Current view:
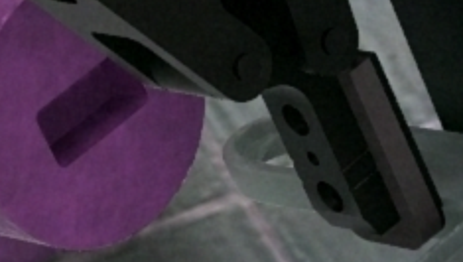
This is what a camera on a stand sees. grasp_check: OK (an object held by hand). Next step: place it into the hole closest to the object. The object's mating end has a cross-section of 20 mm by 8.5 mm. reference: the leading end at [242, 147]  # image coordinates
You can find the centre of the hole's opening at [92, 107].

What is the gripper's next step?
Move the object 2.5 mm up in the image and 10.2 mm closer to the camera. Then push it straight in.
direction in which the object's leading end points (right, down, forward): [-0.58, -0.12, 0.81]
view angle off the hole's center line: 37 deg
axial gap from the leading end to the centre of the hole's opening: 34.6 mm
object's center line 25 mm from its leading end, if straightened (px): [326, 161]
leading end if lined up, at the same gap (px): [202, 126]
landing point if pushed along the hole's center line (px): [132, 127]
